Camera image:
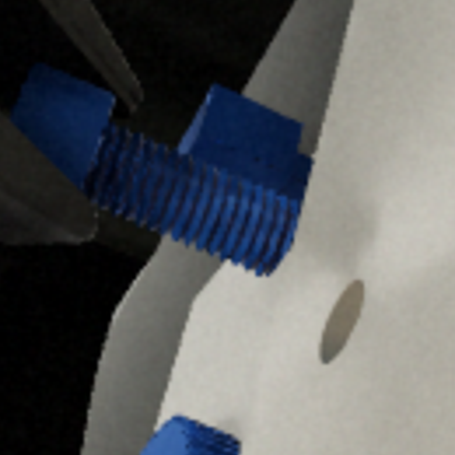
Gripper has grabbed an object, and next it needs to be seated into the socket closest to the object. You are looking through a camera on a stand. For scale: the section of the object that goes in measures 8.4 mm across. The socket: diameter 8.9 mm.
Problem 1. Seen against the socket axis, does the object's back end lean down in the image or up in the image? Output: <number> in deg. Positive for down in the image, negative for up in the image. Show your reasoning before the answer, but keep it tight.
Leading end at [281, 240]
20 mm back along its center line: [91, 161]
If it were straight, that would be at [92, 157]
The difference has a component of 4.9 px down in the image
At about 10.65 px/mm, that's 4.9 / 10.65 = 0.5 mm
Its back end leans asin(0.5 / 20) = 1° that way, so its leading end points up in the image
Answer: 1

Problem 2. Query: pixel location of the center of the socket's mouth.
[340, 321]

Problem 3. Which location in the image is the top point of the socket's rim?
[358, 279]

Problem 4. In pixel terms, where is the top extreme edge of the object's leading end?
[297, 200]

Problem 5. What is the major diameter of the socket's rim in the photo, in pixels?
89 px

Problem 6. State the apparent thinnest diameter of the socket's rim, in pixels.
28 px

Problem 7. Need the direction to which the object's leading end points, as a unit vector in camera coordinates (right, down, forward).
[0.92, 0.35, 0.19]

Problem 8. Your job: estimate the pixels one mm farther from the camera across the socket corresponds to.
3.1

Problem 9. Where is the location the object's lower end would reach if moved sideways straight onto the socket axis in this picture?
[260, 286]

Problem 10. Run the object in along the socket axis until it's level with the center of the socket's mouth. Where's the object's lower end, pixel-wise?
[361, 276]

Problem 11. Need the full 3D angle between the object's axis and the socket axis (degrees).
1 degree

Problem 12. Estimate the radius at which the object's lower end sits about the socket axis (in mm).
5.0 mm
